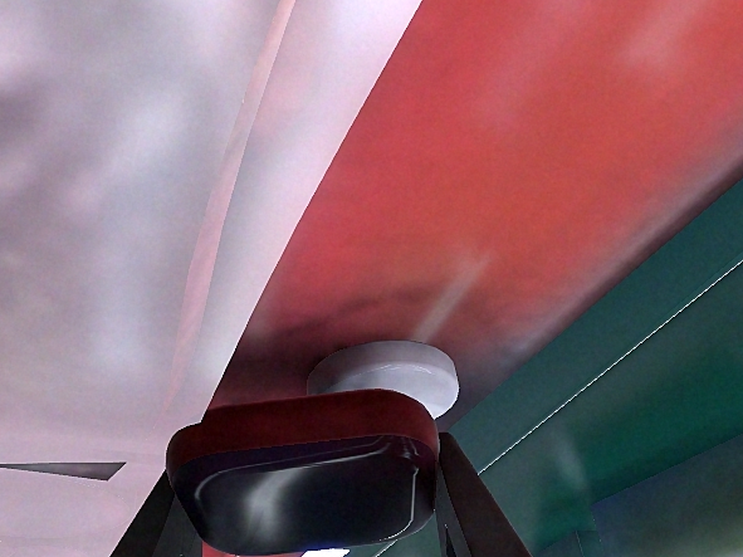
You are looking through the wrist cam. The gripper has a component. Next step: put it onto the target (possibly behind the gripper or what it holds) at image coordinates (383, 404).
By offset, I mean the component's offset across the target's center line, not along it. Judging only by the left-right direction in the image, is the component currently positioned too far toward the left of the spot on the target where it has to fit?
Yes
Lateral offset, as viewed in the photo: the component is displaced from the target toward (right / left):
Left
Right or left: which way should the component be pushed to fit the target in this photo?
It should be pushed to the right.
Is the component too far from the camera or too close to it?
Too close to the camera, by 8.1 mm.
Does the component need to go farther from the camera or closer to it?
Farther from the camera, by 8.1 mm.
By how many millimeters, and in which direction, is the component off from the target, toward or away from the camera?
8.1 mm toward the camera
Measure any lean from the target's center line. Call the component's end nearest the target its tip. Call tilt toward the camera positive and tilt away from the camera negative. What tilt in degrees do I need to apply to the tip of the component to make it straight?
+7°
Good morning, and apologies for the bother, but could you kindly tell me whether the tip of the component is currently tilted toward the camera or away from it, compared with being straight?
Away
